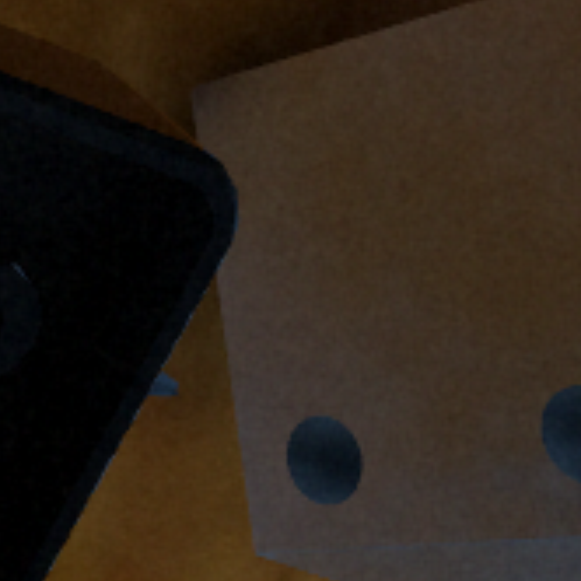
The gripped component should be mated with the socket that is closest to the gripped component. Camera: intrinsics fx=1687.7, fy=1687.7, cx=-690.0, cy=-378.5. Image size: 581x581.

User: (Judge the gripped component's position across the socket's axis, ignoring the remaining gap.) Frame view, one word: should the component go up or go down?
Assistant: down

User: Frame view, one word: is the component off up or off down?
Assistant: up

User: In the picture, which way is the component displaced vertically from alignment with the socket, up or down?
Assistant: Up

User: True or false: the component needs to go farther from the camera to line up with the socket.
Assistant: True

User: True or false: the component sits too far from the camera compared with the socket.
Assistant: False

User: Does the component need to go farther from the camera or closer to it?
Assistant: Farther from the camera, by 2 mm.
